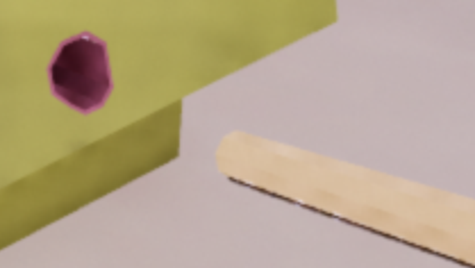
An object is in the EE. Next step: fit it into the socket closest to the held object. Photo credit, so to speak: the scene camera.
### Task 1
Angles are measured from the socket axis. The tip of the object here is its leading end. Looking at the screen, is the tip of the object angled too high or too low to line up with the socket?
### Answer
Too low
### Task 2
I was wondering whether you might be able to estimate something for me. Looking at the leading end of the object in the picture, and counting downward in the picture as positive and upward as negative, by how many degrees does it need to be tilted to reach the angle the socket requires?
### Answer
-3°
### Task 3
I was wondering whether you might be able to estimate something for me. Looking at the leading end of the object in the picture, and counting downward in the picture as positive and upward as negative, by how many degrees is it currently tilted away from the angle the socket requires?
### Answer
+3°
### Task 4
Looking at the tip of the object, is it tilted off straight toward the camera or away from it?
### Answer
Away
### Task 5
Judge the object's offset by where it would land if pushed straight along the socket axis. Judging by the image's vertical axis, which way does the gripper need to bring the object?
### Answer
Up
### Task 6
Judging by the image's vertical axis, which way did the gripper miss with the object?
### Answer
Down
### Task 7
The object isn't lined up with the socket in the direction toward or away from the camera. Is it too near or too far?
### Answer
Too far
